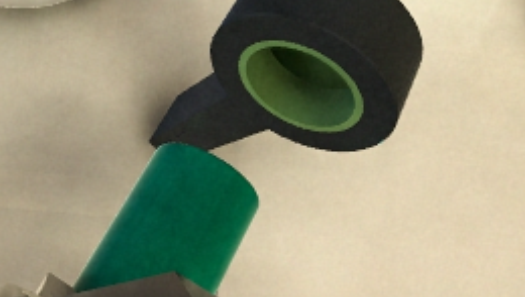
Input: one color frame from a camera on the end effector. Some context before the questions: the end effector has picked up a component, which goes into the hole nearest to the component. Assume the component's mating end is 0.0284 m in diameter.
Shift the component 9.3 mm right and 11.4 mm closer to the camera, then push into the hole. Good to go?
Not yet. Swing the component's tail end 3 degrees closer to the camera, pivoting on its leading end. Then make that move, and slide it straight in.
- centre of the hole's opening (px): x=298, y=88
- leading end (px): x=207, y=177
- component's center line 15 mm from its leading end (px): x=178, y=230
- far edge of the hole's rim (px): x=283, y=115
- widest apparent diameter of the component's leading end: 118 px
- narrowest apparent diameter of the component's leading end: 45 px
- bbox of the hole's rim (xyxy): [245, 46, 354, 126]
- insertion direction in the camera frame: [0.45, -0.69, 0.57]
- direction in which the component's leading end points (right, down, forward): [0.47, -0.72, 0.52]
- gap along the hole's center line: 27.9 mm
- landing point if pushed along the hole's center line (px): x=254, y=92
